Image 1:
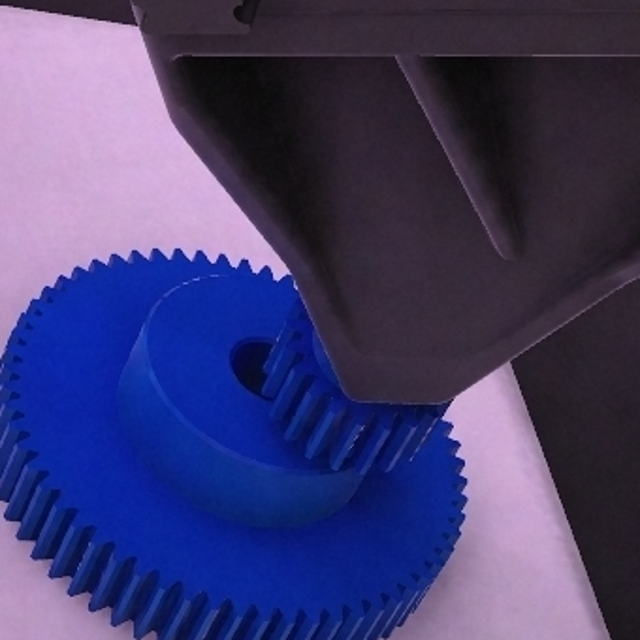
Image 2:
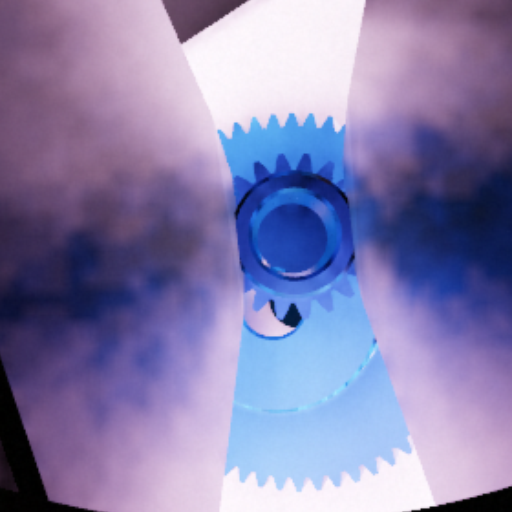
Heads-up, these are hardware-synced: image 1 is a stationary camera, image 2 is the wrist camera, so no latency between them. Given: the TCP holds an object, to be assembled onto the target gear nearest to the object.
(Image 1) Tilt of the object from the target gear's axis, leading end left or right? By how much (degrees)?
0°
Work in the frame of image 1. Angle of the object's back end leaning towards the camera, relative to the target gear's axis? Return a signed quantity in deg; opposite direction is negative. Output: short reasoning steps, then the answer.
If it were straight, the object would be seen about 49° from end-on
It's seen about 37° from end-on
Its back end leans 49 - 37 = 12° closer to the camera, so its leading end points farther from the camera
Final answer: 12
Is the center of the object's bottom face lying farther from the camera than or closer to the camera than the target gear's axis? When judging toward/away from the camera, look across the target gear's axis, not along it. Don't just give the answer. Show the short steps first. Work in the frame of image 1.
Image 1: leading end at (349, 396), target gear at (271, 369)
Image 2: leading end at (292, 238), target gear at (271, 303)
Let g be the gap along the axis, d the offset away from image 1's camera, and s the offset to the right in image 1
s ≈ 9.9 mm
In image 1 it looks 1.4 mm out along the axis: 0.75 g + 0.67 d - 0.02 s = 1.4
In image 2 it looks -4.5 mm out along the axis: 0.22 g + 0.95 d - 0.24 s = -4.5
Solving: g = 5.2 mm, d = -3.4 mm
Final answer: closer
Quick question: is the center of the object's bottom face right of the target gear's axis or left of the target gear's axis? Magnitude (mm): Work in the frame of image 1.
right, 9.9 mm
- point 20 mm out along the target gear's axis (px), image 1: (329, 257)
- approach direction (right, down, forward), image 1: [-0.38, 0.65, 0.65]
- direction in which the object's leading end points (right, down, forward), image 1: [-0.32, 0.52, 0.80]
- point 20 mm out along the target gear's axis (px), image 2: (238, 309)
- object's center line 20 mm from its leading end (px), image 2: (294, 234)
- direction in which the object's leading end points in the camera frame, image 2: [0.05, 0.00, 1.00]
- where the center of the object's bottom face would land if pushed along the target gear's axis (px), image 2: (298, 239)
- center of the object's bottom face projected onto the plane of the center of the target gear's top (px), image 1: (333, 423)
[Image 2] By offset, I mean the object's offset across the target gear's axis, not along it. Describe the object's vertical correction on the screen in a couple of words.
Move it down
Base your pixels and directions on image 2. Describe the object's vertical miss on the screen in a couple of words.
Too far up
